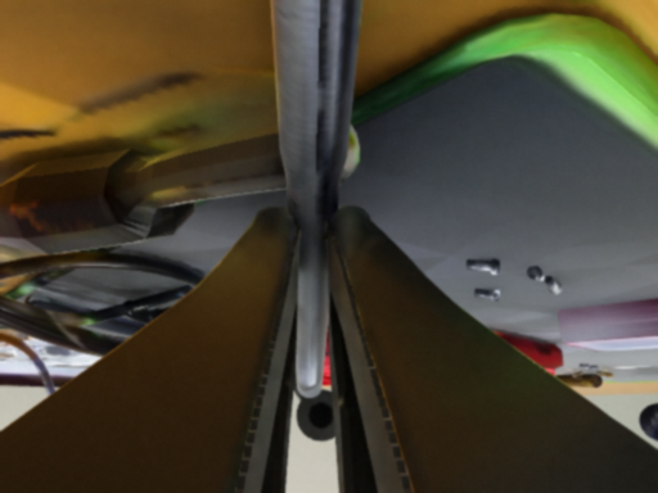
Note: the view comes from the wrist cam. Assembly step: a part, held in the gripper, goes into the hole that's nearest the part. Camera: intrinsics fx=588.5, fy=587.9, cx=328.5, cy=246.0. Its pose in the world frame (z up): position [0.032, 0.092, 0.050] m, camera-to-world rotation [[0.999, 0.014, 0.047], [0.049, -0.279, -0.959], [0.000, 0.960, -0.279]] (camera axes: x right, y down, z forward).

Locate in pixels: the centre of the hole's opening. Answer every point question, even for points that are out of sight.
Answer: [321, 415]
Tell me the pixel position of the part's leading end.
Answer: [309, 385]
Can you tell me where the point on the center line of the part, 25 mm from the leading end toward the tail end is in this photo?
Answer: [310, 356]
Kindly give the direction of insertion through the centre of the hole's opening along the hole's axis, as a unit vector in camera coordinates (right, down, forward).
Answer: [-0.05, 0.28, 0.96]
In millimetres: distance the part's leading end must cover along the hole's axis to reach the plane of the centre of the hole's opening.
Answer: Unclear from nearly end-on: roughly 11 to 31 mm. A side view would help.
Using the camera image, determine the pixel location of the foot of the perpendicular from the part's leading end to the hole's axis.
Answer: [324, 414]
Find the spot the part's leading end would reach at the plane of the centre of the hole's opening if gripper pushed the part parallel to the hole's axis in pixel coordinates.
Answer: [308, 388]
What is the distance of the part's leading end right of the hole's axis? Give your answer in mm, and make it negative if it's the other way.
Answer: -4.1
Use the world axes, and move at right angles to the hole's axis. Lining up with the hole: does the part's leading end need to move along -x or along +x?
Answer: +x
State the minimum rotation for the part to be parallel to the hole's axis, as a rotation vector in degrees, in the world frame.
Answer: [13, 0, -1]
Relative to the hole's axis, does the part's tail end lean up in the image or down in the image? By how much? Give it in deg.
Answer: 13 deg up
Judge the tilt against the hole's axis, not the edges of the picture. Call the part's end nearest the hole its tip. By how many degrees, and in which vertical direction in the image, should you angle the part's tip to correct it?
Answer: 13° up
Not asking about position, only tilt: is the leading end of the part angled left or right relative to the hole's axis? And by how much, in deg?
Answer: 1 deg right
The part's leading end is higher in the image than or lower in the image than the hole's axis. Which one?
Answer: higher
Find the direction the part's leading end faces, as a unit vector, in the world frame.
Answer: [0.01, -0.98, 0.22]
